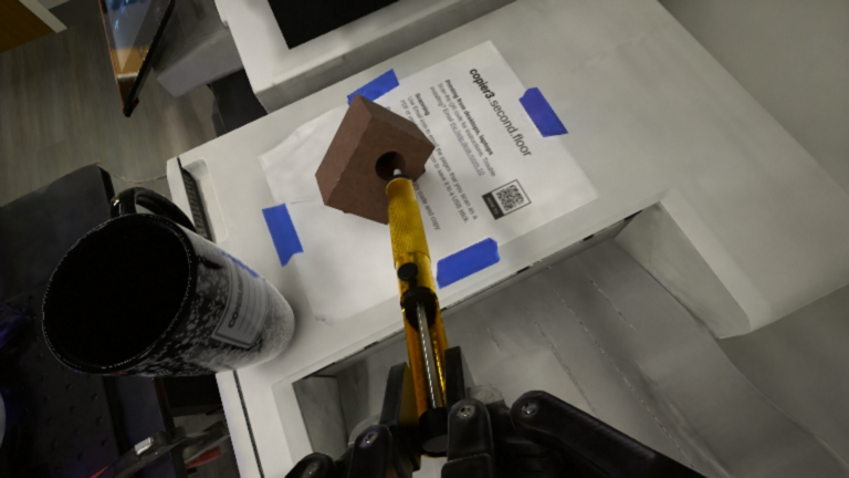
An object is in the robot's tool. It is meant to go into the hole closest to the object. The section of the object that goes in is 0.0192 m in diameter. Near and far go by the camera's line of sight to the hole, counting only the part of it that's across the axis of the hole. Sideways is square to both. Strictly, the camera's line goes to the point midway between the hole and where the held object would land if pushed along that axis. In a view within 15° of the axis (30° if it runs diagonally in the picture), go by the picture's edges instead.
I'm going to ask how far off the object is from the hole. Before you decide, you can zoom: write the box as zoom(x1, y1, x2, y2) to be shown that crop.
zoom(340, 110, 460, 230)
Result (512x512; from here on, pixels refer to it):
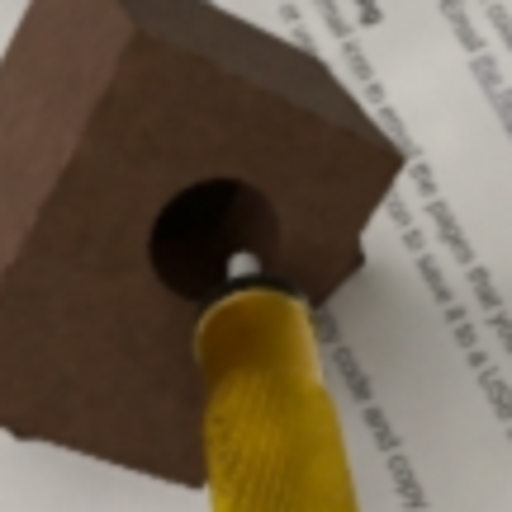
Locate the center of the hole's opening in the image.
(215, 241)
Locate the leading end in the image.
(243, 265)
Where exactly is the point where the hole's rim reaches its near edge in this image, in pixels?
(182, 190)
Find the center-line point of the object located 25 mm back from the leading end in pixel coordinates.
(257, 348)
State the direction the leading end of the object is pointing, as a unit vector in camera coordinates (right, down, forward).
[-0.14, -0.65, 0.75]
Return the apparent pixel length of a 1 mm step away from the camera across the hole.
5.2
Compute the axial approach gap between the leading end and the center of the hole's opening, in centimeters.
0.11
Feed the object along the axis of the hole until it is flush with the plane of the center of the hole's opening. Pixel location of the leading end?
(241, 262)
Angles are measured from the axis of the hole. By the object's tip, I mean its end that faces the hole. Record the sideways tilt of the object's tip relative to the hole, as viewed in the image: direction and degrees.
Right, 12°
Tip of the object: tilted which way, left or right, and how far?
12° to the right
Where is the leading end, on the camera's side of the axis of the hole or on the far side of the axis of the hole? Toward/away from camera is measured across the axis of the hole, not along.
far side
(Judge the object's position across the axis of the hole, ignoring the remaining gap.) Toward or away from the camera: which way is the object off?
Away from the camera
